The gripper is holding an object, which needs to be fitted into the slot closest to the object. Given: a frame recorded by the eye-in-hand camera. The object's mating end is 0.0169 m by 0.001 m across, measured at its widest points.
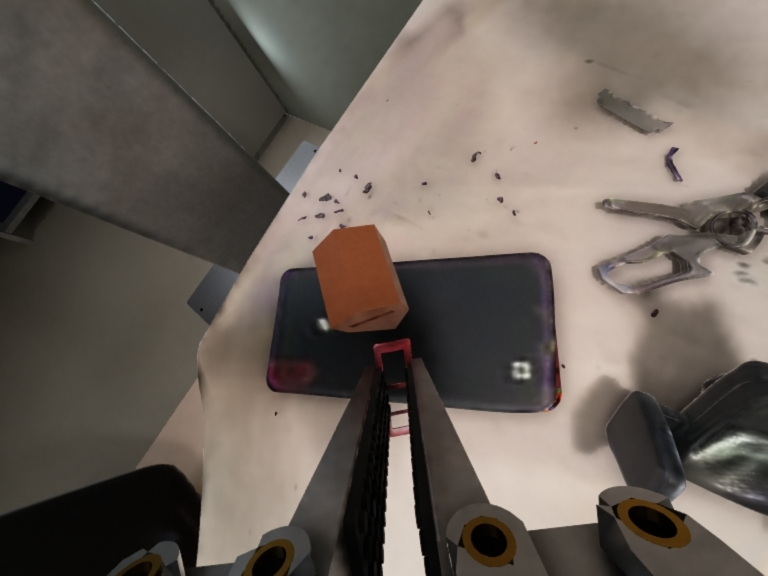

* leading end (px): [391, 341]
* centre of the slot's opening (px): [371, 319]
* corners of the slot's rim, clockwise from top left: [348, 326], [392, 309], [395, 311], [352, 327]
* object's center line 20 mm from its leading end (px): [399, 387]
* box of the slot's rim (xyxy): [348, 309, 395, 327]
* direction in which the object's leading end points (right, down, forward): [-0.18, -0.98, 0.09]
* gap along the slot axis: 11.2 mm
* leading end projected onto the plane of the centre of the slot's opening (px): [383, 316]

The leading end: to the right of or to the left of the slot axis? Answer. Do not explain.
right

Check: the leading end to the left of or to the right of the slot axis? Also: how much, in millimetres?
right, 5.3 mm

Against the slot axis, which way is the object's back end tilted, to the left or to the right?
left

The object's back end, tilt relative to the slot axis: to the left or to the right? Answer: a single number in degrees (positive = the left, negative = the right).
6

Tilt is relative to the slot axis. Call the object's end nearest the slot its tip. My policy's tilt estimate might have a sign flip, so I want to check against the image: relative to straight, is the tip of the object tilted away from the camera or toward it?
The tip is tilted toward the camera.

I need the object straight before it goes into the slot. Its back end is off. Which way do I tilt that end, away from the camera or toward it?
Toward the camera.
